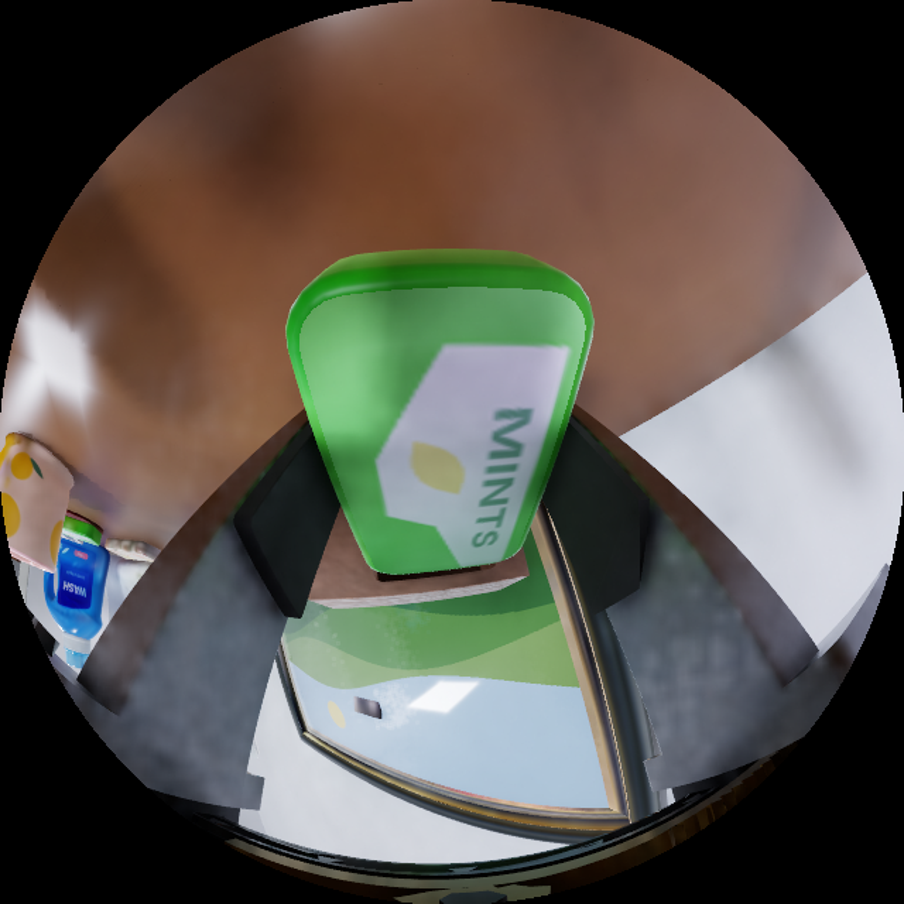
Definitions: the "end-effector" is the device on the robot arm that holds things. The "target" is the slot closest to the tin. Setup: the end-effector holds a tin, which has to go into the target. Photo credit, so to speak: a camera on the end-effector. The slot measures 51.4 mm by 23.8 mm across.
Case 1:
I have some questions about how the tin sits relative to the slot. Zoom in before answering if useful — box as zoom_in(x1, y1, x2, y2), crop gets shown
zoom_in(190, 180, 750, 740)
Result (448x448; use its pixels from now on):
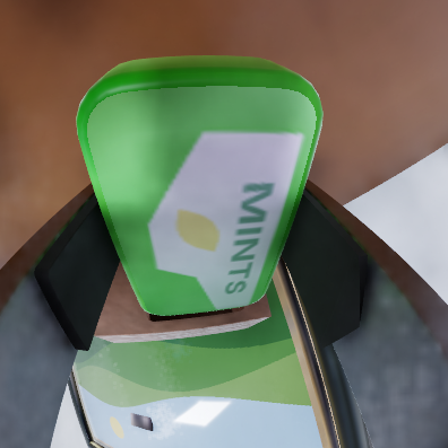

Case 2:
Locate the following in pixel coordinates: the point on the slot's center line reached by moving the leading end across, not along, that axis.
(199, 281)

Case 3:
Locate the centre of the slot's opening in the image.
(194, 295)

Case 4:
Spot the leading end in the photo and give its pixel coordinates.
(201, 292)

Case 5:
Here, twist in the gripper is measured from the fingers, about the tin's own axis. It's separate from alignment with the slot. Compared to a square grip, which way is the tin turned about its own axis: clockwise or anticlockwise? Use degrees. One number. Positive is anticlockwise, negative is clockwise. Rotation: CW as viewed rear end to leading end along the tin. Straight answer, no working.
6

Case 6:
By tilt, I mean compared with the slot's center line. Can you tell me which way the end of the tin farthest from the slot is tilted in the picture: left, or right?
Left

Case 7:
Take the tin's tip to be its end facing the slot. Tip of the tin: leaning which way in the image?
Right

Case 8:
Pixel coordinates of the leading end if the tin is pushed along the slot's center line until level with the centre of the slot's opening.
(196, 304)

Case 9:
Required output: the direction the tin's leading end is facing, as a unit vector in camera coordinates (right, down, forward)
[-0.02, 0.72, 0.70]

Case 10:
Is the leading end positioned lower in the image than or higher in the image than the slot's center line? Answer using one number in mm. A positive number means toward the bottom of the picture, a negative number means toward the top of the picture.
4.7

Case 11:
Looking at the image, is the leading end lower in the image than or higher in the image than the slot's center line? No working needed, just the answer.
Lower

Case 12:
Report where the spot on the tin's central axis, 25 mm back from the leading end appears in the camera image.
(201, 257)

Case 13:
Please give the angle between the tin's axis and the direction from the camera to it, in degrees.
29°

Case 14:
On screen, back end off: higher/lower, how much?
Higher, 13°

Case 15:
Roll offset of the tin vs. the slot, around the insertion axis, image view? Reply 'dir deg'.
cw 2
